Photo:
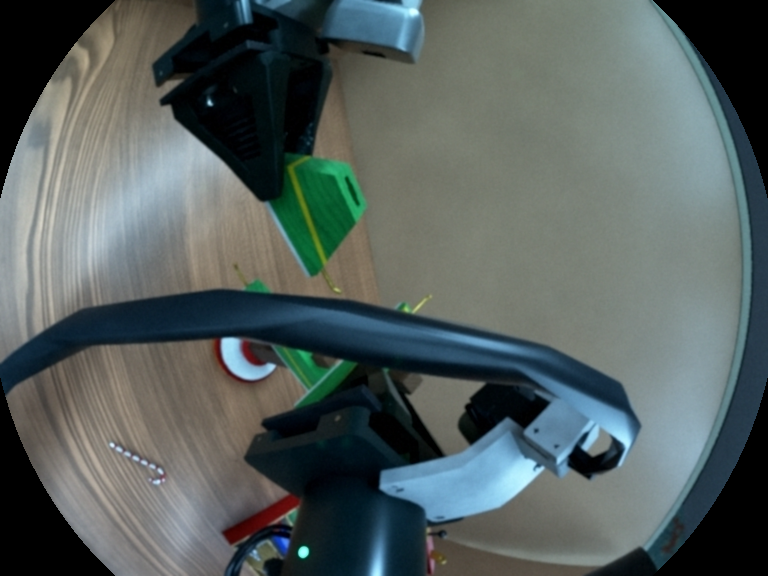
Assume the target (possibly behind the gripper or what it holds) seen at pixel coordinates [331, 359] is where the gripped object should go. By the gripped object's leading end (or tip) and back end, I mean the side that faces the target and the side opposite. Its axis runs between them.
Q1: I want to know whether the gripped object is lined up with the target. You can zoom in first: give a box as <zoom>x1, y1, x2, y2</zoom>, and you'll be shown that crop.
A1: <zoom>250, 280, 450, 480</zoom>
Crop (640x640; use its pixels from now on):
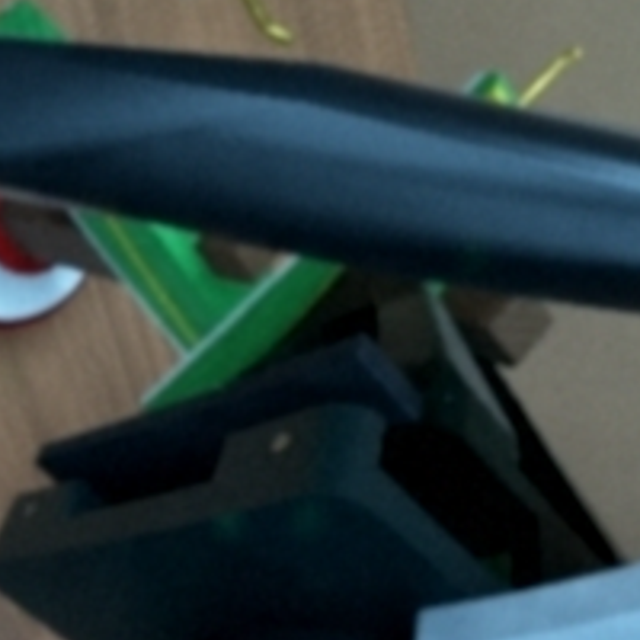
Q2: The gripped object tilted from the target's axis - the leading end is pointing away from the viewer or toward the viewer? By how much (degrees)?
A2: away, 17 degrees
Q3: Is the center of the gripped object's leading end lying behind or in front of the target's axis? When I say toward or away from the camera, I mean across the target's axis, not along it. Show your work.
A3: Leading end at (351, 264), target at (260, 253)
Gap along the axis ≈ 34.5 mm
Pushed straight on, it lands at (265, 253)
Its miss has a component of 5.6 px away from the viewer
Scale that way ≈ 2.64 px/mm
Offset = 5.6 / 2.64 = 2.1 mm
Answer: behind
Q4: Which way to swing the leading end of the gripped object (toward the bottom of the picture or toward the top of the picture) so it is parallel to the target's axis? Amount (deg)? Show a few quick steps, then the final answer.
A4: Leading end at (351, 264)
50 mm back along its center line: (463, 304)
If it were straight, that would be at (513, 280)
The difference has a component of 27.7 px toward the bottom of the picture
At about 4.52 px/mm, that's 27.7 / 4.52 = 6.1 mm
Its back end leans asin(6.1 / 50) = 7° that way, so its leading end points toward the top of the picture
Answer: down, 7 degrees
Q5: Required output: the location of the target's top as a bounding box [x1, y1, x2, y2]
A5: [235, 221, 283, 285]
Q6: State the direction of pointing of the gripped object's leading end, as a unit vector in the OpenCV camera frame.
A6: [-0.55, 0.06, 0.84]
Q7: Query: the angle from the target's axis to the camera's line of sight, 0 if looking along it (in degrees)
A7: 40 degrees
